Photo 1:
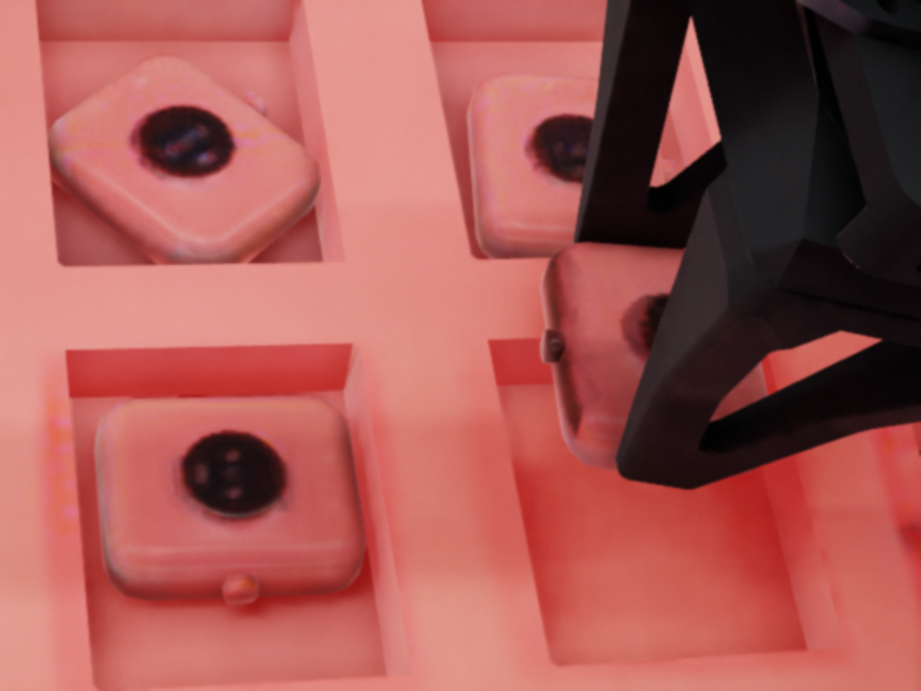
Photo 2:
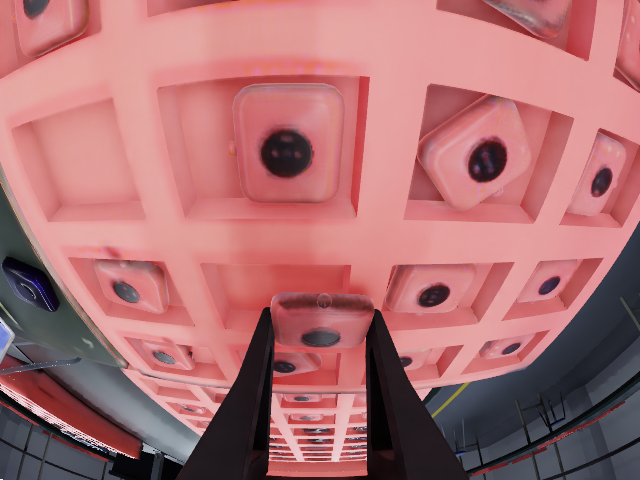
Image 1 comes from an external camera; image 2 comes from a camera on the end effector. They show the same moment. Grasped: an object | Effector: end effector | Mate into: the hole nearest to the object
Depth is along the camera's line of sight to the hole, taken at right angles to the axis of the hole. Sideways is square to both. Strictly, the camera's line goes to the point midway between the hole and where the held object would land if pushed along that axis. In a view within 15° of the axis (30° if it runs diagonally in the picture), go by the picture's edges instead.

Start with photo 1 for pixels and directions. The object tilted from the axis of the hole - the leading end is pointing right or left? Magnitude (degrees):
4 deg left
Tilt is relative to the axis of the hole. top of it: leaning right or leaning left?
right
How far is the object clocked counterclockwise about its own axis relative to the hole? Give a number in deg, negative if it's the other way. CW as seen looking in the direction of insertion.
-3
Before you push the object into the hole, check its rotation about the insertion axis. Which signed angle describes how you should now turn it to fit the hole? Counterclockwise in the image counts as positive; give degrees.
+3°
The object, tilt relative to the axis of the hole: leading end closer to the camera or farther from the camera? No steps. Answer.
Closer
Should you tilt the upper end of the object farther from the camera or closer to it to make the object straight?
closer
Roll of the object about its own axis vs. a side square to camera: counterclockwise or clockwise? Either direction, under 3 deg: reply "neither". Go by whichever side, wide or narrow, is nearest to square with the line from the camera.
Counterclockwise
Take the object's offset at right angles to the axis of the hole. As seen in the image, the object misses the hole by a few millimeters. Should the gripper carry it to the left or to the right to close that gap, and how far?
To the right, 9.5 mm
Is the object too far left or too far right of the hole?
left
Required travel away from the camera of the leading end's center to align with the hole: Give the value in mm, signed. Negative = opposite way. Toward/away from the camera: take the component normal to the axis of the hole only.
-16.2
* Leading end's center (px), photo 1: [648, 370]
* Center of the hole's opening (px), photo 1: [661, 490]
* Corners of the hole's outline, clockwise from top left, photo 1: [486, 337], [761, 331], [847, 651], [549, 667]
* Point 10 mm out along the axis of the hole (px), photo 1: [676, 456]
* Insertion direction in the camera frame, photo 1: [-0.18, 0.58, 0.80]
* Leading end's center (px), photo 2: [321, 314]
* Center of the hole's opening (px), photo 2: [278, 302]
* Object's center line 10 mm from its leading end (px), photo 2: [321, 335]
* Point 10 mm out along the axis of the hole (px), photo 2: [276, 320]
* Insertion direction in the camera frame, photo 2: [-0.02, -0.64, 0.77]
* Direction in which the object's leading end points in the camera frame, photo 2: [0.00, -0.70, 0.72]
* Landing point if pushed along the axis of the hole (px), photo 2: [320, 302]
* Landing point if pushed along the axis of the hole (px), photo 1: [639, 394]
